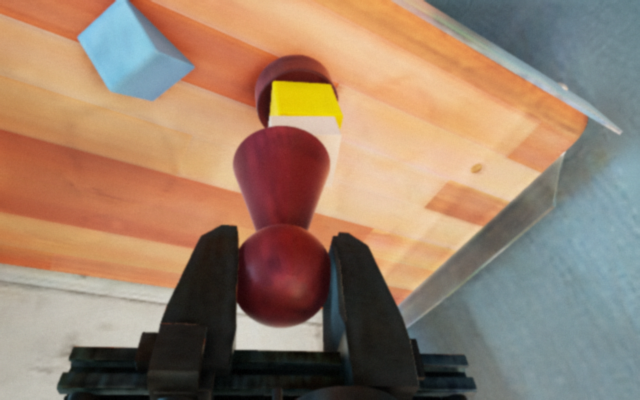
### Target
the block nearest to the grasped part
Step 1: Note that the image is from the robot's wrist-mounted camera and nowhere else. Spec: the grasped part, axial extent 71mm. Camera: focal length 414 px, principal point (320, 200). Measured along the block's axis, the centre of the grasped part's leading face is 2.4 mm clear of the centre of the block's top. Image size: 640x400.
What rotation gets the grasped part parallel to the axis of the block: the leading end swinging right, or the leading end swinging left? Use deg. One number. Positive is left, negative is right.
6
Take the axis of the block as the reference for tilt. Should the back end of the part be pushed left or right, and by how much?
Right, 6°
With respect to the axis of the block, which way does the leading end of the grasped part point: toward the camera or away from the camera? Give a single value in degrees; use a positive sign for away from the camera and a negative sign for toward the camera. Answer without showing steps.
1
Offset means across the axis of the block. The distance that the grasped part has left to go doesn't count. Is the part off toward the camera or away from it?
toward
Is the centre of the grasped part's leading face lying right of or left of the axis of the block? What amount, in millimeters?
Left, 9 mm
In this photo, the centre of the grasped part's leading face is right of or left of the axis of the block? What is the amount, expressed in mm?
Left, 9 mm
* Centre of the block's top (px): (304, 163)
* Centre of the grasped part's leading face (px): (282, 165)
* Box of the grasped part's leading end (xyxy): [233, 124, 329, 200]
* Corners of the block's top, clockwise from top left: (271, 134), (342, 134), (332, 187), (268, 189)
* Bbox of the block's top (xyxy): [268, 134, 342, 189]
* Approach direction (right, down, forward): [-0.17, -0.69, 0.70]
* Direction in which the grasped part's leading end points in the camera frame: [-0.07, -0.69, 0.72]
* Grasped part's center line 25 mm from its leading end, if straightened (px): (289, 208)
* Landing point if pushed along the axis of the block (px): (281, 161)
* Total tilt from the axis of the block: 6 degrees
